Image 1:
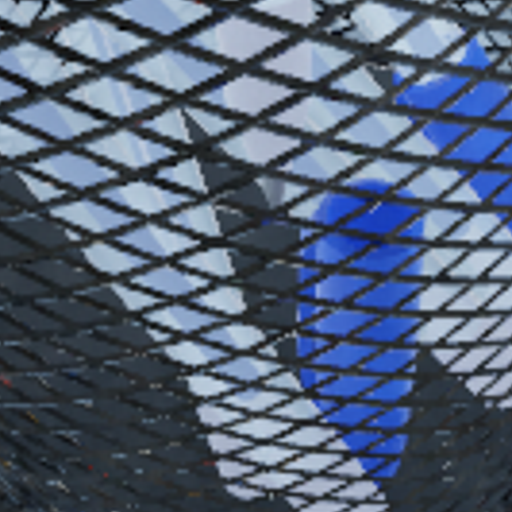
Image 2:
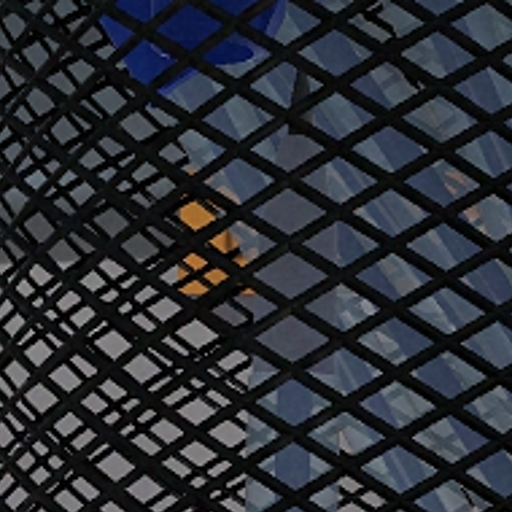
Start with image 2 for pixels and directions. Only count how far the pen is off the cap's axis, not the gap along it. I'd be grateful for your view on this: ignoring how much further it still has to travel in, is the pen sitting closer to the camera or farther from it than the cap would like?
closer
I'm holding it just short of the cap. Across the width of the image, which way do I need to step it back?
To the left.
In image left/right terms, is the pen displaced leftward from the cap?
No
